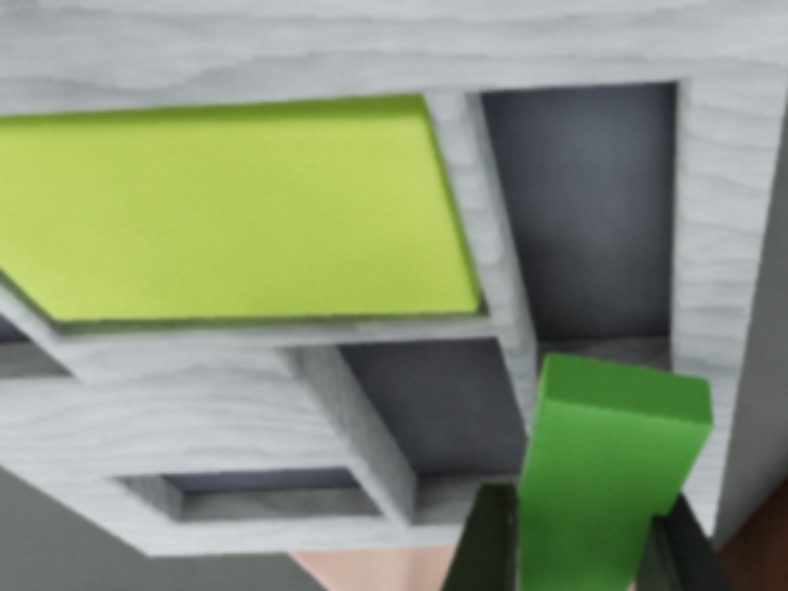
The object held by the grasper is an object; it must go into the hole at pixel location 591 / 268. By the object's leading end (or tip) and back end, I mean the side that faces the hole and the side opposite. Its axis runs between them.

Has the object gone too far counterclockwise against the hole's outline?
No
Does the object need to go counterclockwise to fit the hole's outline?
Yes
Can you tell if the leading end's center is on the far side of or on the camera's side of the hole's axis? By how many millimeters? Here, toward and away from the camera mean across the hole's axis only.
17.5 mm to the far side
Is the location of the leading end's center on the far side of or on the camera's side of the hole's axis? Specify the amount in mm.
17.5 mm to the far side
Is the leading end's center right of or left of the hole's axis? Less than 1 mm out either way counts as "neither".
neither
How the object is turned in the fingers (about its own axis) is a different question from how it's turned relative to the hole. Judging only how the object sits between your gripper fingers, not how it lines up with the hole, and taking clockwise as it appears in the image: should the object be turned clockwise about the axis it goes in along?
No
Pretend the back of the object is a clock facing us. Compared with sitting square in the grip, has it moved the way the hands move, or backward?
It has moved the way the hands move, 7°.
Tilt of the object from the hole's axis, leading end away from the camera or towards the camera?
Away
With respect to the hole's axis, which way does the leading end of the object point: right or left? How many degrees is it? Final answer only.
0°
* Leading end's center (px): [591, 477]
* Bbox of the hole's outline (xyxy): [459, 82, 687, 383]
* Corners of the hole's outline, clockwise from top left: [459, 93], [687, 82], [674, 377], [532, 383]
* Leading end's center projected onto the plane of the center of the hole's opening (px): [591, 357]
